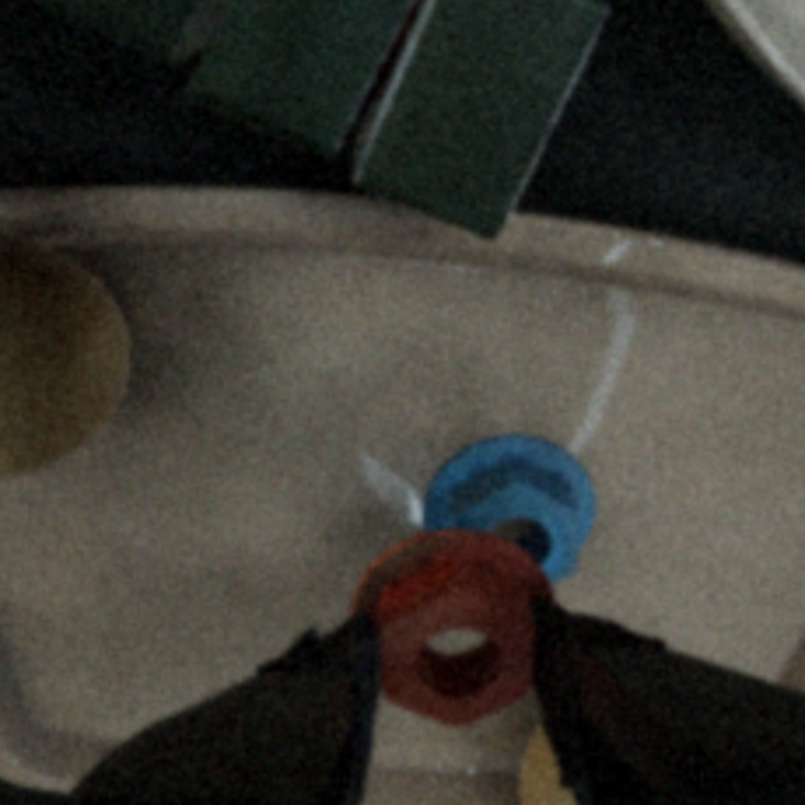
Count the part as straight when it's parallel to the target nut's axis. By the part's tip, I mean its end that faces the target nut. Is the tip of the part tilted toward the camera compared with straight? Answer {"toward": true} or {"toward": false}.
{"toward": false}
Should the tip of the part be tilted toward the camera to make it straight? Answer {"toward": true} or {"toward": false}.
{"toward": true}
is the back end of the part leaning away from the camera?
no
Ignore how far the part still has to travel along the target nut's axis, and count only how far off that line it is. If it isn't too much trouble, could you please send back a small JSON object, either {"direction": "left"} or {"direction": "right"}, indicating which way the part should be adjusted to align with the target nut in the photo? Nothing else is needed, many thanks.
{"direction": "right"}
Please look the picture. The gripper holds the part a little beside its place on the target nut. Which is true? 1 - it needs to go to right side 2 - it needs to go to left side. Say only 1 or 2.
1
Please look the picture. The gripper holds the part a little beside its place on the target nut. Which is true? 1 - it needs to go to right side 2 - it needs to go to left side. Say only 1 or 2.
1
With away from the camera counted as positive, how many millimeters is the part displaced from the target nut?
-3 mm
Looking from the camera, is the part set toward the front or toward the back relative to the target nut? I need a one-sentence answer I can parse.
It is set toward the front.
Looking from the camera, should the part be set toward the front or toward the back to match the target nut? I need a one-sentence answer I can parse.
It should be set toward the back.
